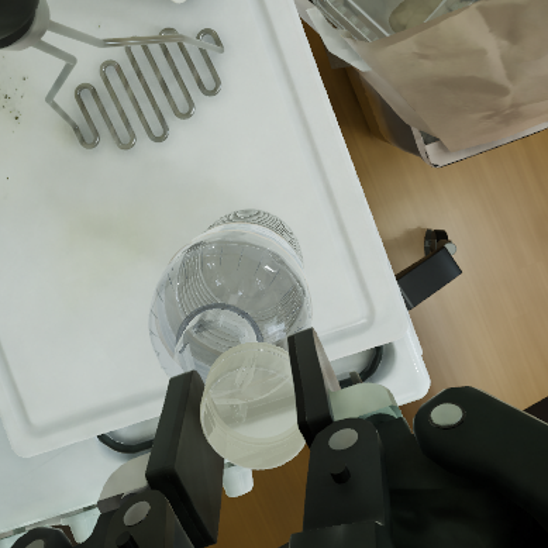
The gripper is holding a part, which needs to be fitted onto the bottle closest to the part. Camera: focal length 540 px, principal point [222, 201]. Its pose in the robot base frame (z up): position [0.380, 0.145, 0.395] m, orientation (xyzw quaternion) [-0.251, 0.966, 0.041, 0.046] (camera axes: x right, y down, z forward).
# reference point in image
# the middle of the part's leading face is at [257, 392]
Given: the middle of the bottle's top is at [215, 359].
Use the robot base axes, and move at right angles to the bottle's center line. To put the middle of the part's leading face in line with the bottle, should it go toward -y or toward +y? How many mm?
5.5 mm +y
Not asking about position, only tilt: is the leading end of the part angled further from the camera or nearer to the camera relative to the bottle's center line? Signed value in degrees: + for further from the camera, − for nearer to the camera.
-4
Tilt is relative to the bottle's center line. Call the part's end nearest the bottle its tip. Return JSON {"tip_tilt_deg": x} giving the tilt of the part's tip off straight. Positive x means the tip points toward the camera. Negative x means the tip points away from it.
{"tip_tilt_deg": 4}
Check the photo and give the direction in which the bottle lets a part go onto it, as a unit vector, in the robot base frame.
[0.00, 0.00, -1.00]
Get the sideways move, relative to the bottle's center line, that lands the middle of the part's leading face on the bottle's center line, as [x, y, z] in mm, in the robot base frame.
[12.6, 5.5, 0.0]
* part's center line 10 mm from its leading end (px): [255, 412]
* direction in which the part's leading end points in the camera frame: [0.12, -0.12, 0.99]
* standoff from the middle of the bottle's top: 20.4 mm
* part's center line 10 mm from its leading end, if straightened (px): [256, 409]
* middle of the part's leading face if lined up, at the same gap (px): [205, 385]
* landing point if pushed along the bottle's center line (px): [260, 364]
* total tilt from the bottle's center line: 4°
